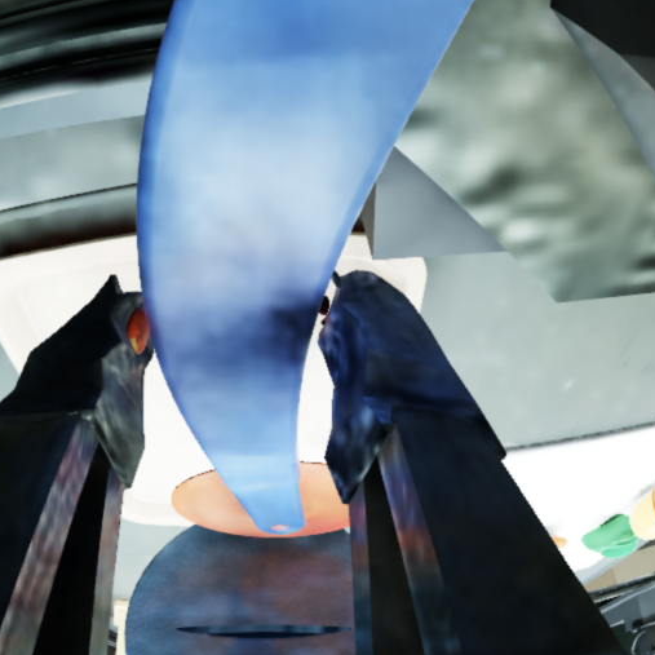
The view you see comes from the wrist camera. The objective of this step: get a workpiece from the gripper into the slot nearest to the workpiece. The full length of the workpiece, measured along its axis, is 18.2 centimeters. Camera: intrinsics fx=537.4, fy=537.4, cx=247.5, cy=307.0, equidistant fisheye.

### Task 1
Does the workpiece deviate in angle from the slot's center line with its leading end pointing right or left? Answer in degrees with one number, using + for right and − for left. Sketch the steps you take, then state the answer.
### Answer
Leading end at (277,536)
50 mm back along its center line: (282,476)
If it were straight, that would be at (281,470)
The difference has a component of 0.8 px right
At about 4.12 px/mm, that's 0.8 / 4.12 = 0.2 mm
Its back end leans asin(0.2 / 50) = 0° that way
=> 0
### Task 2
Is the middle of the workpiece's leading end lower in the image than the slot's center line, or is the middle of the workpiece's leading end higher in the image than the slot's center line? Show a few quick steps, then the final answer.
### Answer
Leading end at (277,536), slot at (263,631)
Gap along the axis ≈ 2.1 mm
Pushed straight in, it lands at (277,538)
Its miss has a component of 92.8 px toward the top of the picture
Scale that way ≈ 2.95 px/mm
Offset = 92.8 / 2.95 = 31.5 mm
=> higher
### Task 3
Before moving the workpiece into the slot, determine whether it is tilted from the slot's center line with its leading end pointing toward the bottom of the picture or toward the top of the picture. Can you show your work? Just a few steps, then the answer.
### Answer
Leading end at (277,536)
50 mm back along its center line: (282,476)
If it were straight, that would be at (281,470)
The difference has a component of 5.9 px toward the bottom of the picture
At about 3.65 px/mm, that's 5.9 / 3.65 = 1.6 mm
Its back end leans asin(1.6 / 50) = 2° that way, so its leading end points toward the top of the picture
=> up
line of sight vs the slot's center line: 9°
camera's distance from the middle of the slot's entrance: 17.3 cm
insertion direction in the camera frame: [0.03, 0.69, 0.72]
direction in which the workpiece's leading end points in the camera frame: [0.03, 0.67, 0.75]
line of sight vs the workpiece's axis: 17°
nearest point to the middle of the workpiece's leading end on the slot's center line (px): (263,630)
